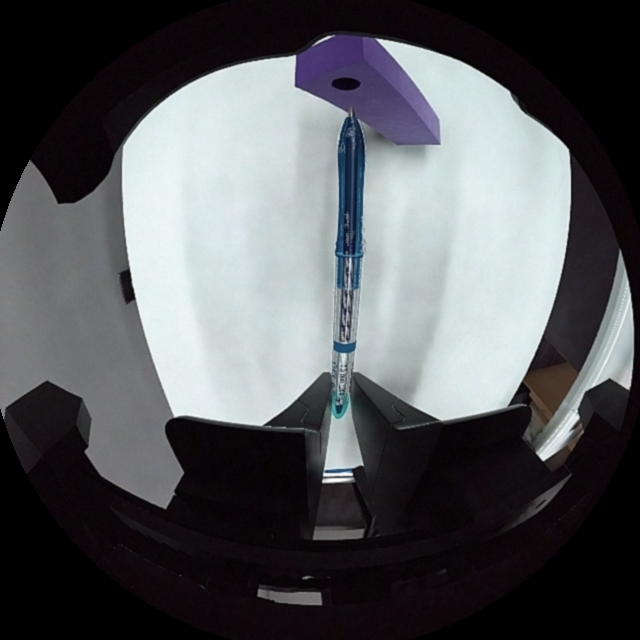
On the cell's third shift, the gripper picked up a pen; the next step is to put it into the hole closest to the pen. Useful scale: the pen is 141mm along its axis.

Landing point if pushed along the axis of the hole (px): x=350, y=78
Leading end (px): x=351, y=105
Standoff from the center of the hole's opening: 12.9 mm
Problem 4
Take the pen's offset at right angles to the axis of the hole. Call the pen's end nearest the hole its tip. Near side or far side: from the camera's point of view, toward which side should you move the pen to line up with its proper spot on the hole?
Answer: Far side
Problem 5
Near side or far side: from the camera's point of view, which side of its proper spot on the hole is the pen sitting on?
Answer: Near side
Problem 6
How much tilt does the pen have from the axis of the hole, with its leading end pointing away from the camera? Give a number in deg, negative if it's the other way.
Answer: -1
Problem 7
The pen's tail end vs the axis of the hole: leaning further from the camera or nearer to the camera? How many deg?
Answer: Further, 1°
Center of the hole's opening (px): x=346, y=84
